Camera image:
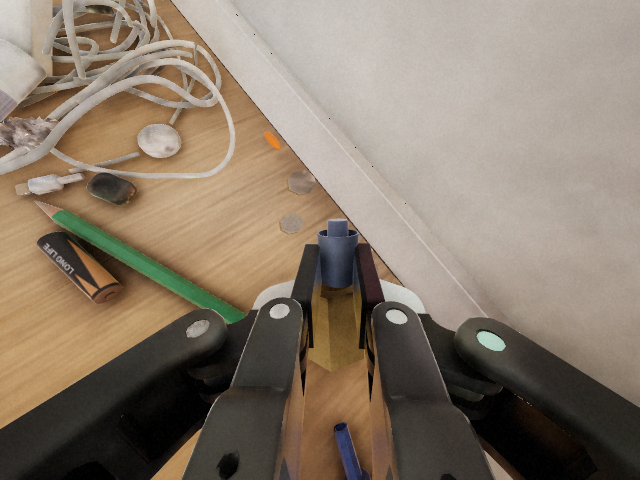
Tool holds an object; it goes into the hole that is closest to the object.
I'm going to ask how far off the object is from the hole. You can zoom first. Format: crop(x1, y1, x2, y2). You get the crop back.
crop(260, 210, 450, 400)
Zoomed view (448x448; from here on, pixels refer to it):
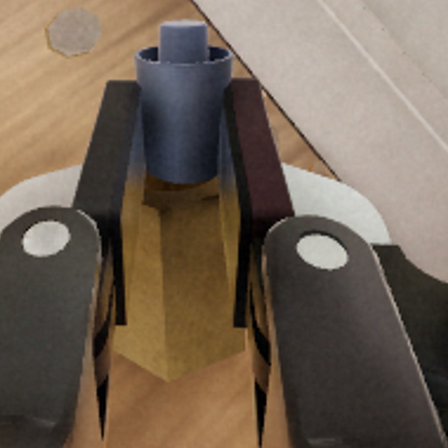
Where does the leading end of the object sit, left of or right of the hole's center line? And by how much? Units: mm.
Right, 3.5 mm
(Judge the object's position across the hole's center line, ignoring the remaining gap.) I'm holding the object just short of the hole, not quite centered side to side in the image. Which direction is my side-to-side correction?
Leftward.
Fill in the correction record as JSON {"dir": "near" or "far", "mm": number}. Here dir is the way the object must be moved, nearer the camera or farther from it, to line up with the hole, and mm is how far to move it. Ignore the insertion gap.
{"dir": "far", "mm": 15.3}
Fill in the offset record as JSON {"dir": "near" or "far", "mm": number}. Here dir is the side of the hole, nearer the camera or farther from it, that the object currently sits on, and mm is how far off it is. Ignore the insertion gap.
{"dir": "near", "mm": 15.3}
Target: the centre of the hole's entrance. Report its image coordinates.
[167, 166]
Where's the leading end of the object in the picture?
[183, 167]
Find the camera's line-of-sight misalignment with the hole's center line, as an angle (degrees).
64 degrees
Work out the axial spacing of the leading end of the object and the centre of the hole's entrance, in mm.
7.2 mm
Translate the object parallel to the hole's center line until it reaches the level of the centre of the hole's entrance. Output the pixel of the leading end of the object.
[185, 199]
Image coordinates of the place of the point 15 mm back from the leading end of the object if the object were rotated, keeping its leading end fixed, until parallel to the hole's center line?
[181, 93]
